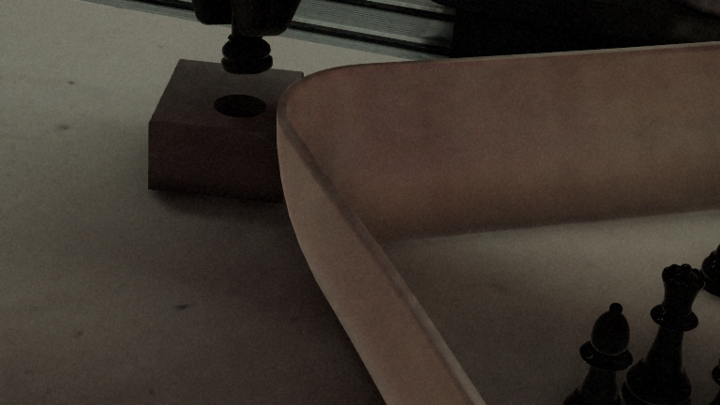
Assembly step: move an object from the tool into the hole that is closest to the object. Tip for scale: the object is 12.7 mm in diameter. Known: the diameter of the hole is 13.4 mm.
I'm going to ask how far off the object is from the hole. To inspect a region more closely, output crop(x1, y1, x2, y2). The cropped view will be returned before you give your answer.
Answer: crop(180, 10, 310, 140)
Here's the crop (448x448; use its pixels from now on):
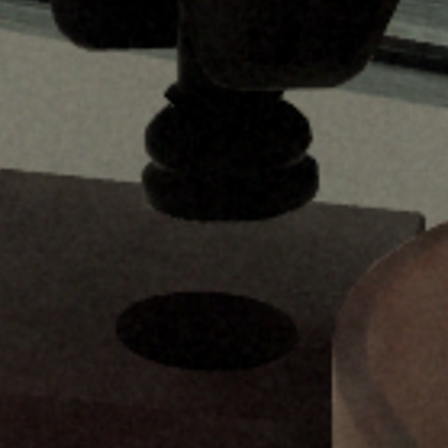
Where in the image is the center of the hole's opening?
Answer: [207, 330]
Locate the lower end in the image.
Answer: [231, 197]
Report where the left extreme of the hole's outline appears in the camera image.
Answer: [114, 326]
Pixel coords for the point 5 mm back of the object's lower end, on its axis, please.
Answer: [227, 130]
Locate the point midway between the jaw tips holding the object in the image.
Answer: [218, 38]
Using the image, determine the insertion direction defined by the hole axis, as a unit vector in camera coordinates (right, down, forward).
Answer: [-0.08, 0.87, 0.49]
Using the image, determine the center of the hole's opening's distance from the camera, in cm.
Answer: 33.8 cm
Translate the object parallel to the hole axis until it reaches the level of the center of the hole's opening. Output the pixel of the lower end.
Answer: [225, 322]
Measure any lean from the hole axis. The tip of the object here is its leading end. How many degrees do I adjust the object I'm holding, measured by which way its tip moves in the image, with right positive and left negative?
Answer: -5.6°
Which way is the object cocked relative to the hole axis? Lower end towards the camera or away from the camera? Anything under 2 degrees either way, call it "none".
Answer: towards
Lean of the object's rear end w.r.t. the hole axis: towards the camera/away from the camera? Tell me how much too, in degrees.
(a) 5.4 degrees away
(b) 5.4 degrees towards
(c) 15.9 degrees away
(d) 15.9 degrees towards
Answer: a
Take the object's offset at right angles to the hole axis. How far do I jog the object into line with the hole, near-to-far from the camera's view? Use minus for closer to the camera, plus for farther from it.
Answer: -1.5 mm
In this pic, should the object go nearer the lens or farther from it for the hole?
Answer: Nearer
